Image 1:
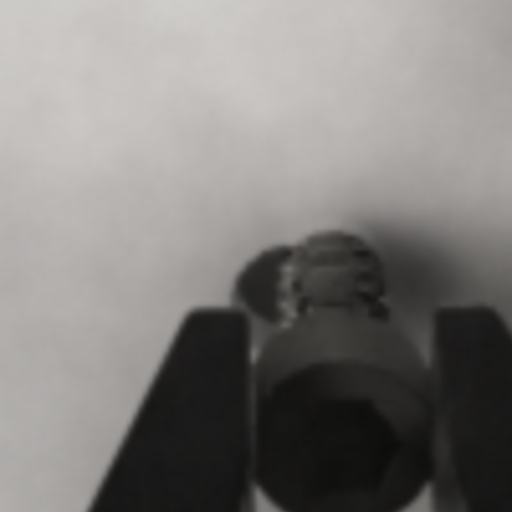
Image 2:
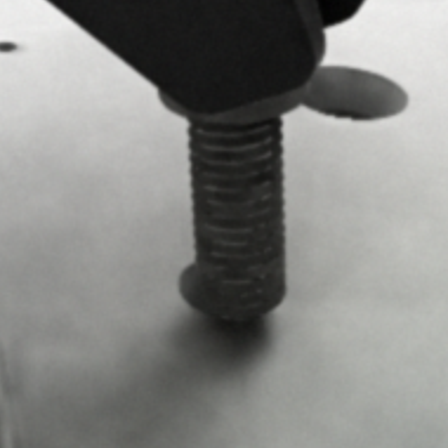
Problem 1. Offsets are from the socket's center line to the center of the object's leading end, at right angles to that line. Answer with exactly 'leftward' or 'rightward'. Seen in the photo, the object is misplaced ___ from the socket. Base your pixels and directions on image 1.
rightward
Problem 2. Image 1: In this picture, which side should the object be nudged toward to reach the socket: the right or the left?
It should be nudged toward the left.
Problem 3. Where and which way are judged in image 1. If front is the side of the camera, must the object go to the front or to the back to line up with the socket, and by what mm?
To the back, 2.3 mm.
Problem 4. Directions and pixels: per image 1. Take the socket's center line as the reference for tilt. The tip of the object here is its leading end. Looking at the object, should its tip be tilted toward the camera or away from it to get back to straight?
away
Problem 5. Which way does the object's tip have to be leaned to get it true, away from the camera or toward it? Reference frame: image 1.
Away
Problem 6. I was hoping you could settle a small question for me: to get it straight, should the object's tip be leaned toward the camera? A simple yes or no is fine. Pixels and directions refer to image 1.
No
